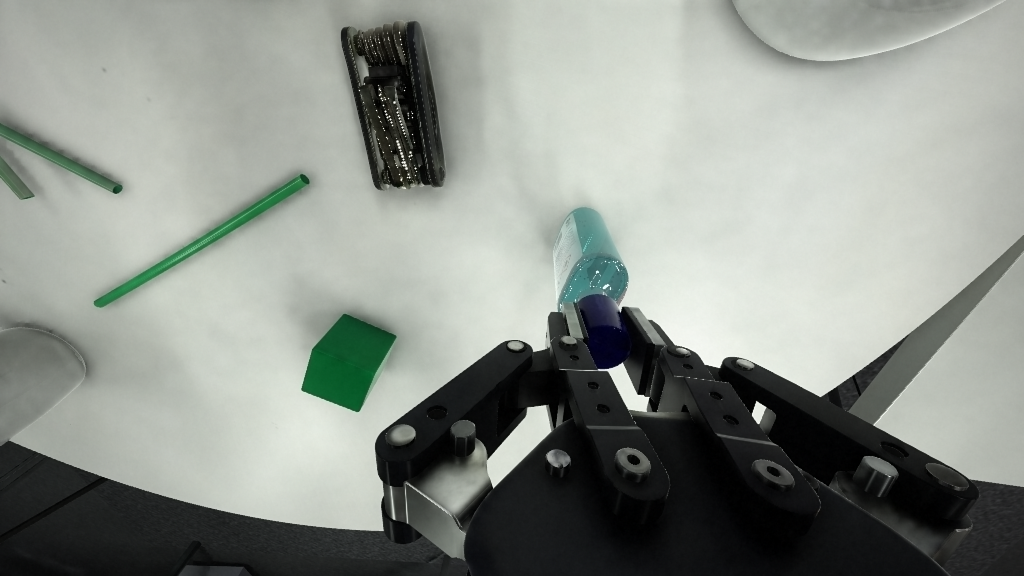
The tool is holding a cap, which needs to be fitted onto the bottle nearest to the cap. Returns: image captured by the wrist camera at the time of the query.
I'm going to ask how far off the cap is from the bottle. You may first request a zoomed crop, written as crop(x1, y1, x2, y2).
crop(530, 240, 660, 370)
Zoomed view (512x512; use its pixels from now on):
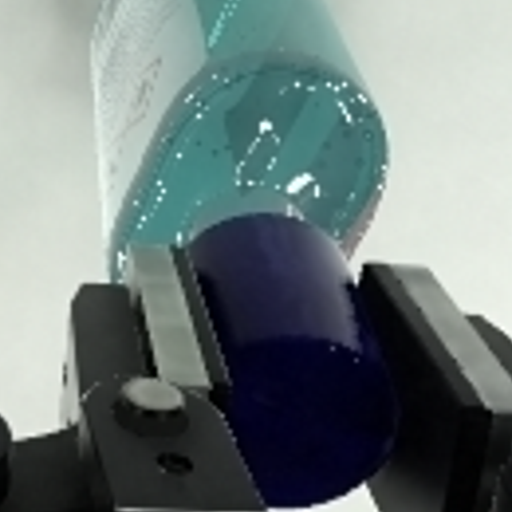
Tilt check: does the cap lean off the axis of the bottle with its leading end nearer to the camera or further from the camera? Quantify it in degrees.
0 degrees
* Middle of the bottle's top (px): (246, 240)
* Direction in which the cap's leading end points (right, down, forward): [0.08, -0.49, 0.87]
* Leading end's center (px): (258, 290)
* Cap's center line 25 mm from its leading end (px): (286, 418)
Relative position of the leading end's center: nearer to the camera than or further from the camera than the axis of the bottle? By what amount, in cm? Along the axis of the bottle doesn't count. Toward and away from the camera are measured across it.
Nearer, 0.20 cm
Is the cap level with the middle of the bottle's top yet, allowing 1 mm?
No
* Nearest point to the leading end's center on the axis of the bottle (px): (261, 303)
